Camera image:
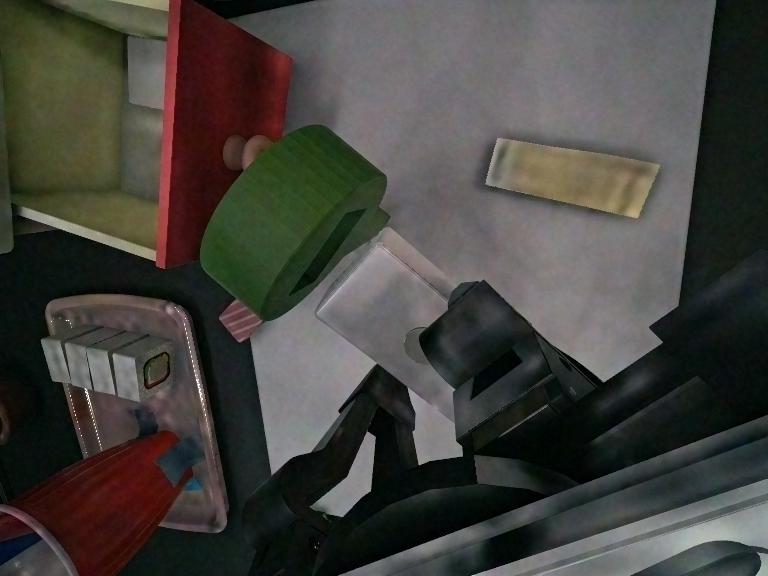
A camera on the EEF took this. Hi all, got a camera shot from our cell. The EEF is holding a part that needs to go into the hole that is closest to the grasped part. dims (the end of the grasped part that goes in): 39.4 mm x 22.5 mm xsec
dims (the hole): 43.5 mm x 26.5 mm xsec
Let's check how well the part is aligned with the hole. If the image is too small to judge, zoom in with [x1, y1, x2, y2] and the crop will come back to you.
[190, 110, 480, 400]
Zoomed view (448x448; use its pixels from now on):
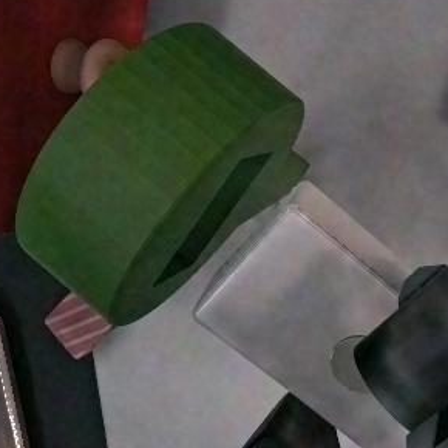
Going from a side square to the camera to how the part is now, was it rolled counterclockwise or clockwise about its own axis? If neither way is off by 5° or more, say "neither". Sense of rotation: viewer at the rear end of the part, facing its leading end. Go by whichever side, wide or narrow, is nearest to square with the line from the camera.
counterclockwise
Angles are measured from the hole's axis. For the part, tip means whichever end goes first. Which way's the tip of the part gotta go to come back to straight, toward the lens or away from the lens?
Away
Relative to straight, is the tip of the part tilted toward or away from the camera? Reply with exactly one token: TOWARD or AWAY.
TOWARD
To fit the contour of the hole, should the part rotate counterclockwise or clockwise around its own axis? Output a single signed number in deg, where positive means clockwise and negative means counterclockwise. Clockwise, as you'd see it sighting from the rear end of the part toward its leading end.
+1
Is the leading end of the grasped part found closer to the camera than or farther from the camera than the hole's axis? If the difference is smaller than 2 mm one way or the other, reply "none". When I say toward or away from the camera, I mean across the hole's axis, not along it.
closer
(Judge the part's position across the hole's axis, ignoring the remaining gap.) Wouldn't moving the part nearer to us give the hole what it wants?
No
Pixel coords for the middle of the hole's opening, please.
(214, 218)
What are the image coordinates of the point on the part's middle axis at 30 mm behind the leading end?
(337, 319)
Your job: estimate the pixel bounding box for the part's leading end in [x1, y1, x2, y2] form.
[187, 174, 302, 316]
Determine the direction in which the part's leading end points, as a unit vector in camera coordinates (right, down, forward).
[-0.76, -0.63, -0.19]
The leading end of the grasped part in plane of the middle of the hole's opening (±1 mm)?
no
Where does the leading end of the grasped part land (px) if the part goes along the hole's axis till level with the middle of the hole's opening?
(203, 209)
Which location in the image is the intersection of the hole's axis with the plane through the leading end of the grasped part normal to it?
(251, 249)
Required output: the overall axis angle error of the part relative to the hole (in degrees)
13°
